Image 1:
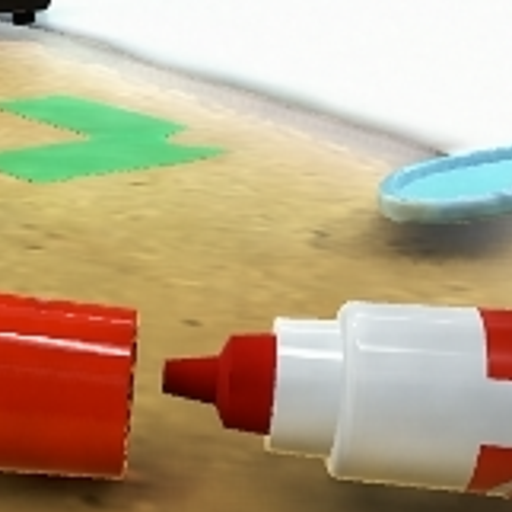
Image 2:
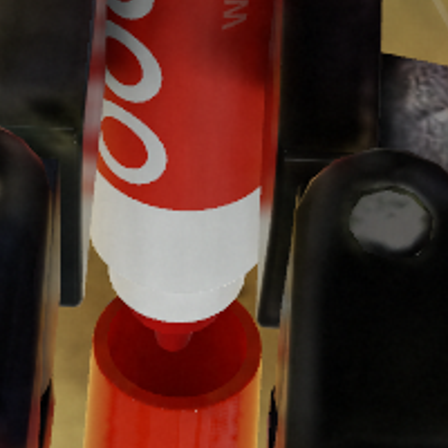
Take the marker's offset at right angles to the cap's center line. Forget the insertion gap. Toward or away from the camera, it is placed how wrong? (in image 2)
Too much toward the camera
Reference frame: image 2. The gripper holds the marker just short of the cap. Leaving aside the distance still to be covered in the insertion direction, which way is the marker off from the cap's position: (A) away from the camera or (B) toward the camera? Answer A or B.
B
